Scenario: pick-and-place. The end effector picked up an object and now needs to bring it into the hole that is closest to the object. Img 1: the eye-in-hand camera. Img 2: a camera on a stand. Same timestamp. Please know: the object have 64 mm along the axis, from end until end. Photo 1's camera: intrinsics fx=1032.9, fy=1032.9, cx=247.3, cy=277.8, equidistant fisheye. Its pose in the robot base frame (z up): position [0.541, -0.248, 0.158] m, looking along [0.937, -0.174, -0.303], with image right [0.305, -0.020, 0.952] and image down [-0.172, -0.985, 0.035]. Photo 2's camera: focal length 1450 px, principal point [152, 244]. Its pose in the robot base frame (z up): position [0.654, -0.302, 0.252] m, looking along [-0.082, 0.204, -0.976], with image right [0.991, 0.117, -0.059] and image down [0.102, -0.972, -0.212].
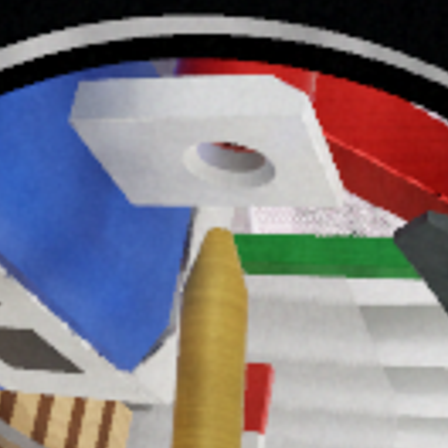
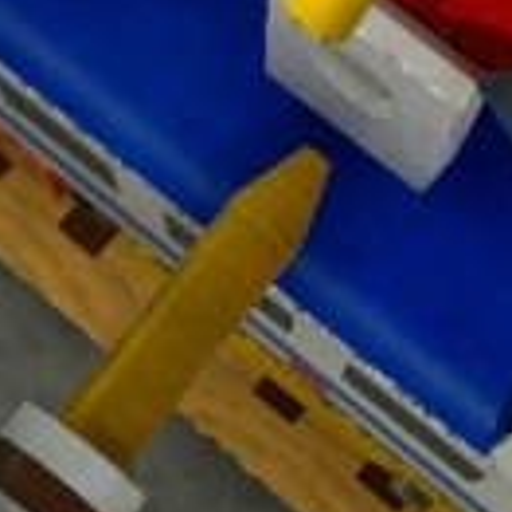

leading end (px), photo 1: [218, 233]
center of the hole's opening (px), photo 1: [230, 164]
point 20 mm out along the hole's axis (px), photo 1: [198, 316]
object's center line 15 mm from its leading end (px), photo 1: [211, 352]
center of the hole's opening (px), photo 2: [355, 79]
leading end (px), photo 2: [317, 158]
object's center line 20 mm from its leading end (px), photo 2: [190, 317]
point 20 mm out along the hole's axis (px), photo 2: [223, 236]
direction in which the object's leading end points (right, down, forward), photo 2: [0.62, -0.75, 0.23]
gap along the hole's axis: 0.0083 m
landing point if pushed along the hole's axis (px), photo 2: [371, 93]
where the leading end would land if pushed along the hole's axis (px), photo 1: [231, 172]
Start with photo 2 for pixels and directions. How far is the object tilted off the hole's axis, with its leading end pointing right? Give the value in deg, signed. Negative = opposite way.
-1
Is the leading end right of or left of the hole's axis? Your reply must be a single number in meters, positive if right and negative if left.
0.0021
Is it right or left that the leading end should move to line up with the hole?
left
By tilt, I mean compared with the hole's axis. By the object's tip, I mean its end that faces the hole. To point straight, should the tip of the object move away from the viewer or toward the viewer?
toward
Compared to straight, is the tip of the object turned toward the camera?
No
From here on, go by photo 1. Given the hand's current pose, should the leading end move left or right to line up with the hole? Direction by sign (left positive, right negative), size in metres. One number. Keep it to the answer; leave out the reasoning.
0.0004
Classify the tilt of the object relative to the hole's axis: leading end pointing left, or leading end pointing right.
left
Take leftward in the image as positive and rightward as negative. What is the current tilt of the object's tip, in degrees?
8°
